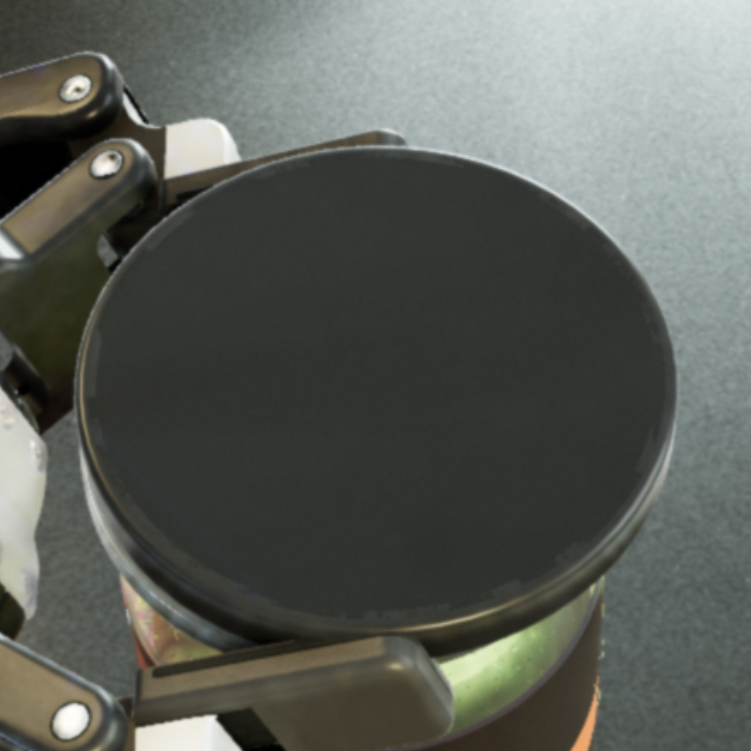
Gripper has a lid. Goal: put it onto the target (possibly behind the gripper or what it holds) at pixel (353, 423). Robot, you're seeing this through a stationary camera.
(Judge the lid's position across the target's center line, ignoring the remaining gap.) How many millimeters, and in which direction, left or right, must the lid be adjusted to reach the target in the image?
3.5 mm, left
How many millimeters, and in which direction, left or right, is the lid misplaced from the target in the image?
3.5 mm, right
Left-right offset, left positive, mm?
-3.5 mm
